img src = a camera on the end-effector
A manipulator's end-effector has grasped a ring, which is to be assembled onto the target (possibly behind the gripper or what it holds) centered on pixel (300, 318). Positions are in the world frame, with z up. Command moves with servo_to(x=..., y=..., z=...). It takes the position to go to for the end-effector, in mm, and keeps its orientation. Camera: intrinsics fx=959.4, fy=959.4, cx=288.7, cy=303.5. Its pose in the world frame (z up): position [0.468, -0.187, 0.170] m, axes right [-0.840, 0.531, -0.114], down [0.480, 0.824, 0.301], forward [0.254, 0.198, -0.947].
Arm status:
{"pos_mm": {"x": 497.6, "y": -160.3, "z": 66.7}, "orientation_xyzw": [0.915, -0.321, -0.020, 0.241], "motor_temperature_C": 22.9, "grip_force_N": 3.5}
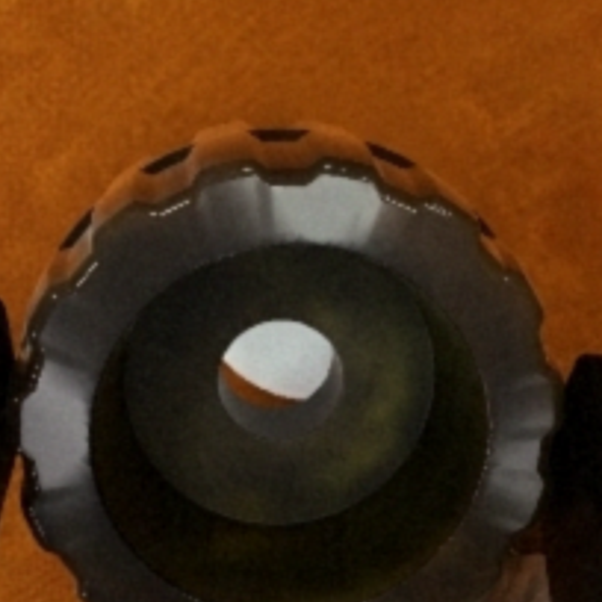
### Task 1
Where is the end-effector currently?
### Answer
{"x": 497.6, "y": -160.3, "z": 66.7}
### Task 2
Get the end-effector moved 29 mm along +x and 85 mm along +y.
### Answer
servo_to(x=526.6, y=-75.3, z=66.7)
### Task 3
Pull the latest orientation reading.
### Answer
[0.915, -0.321, -0.020, 0.241]
